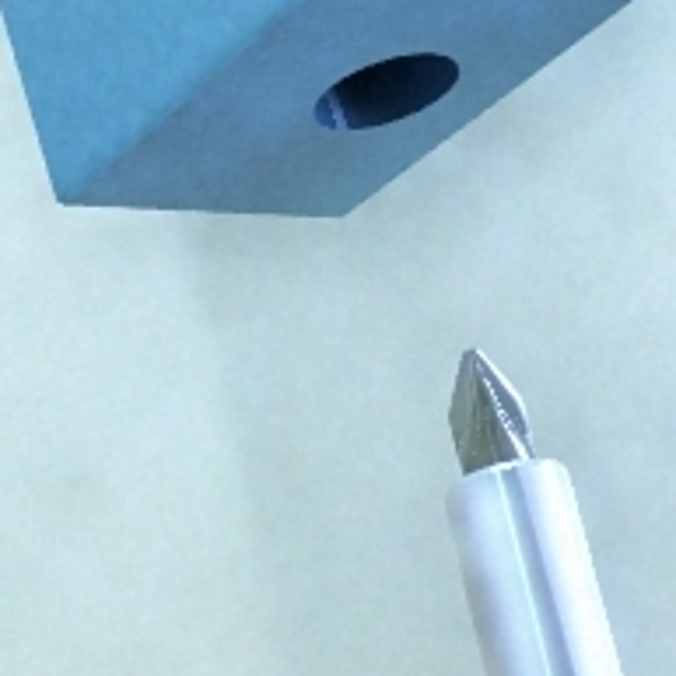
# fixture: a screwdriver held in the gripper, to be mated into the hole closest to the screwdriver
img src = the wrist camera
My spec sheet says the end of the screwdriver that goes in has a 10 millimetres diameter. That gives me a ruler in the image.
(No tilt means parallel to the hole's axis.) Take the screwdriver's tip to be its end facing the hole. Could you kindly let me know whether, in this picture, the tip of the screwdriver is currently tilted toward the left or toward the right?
The tip is tilted toward the right.
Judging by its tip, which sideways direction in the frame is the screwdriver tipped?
Right
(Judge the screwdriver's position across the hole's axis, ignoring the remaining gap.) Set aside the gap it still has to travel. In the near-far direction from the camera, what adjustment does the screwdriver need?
Move it nearer the camera.
